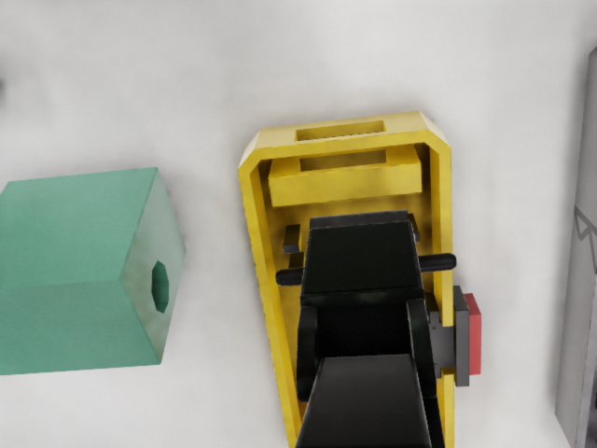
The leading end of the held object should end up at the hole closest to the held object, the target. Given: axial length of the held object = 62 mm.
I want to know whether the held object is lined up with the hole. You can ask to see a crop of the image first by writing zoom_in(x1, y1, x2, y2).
zoom_in(110, 160, 340, 390)
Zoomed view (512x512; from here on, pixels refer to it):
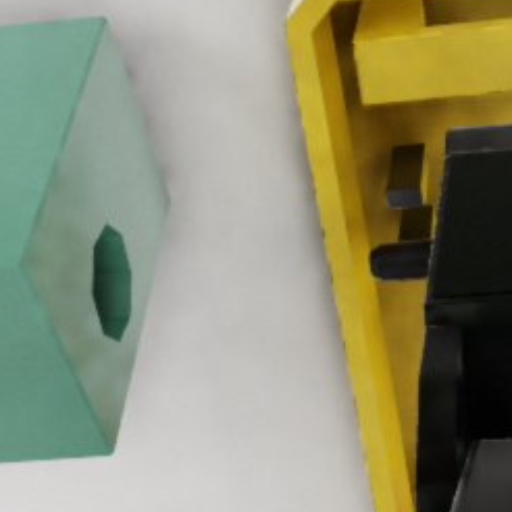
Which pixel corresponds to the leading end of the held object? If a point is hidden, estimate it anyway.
(370, 263)
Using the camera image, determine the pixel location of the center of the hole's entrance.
(112, 282)
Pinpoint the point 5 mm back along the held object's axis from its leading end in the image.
(402, 260)
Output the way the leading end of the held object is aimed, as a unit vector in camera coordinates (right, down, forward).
[-0.99, 0.11, 0.09]
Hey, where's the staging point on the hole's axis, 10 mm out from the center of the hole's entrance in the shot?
(174, 277)
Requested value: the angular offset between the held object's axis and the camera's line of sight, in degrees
82.2 deg
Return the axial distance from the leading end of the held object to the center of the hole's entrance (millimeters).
40.9 mm
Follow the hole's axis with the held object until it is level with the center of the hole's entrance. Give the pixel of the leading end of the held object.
(117, 284)
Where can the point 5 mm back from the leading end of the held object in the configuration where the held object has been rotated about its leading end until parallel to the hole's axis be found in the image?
(402, 261)
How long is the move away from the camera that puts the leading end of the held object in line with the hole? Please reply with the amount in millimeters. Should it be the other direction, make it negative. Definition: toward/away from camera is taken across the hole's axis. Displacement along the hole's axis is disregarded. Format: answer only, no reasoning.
-2.4
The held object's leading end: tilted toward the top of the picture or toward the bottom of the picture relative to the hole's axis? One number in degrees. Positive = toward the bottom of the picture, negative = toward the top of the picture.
1.0
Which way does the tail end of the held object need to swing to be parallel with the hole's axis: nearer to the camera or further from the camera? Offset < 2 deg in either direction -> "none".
none
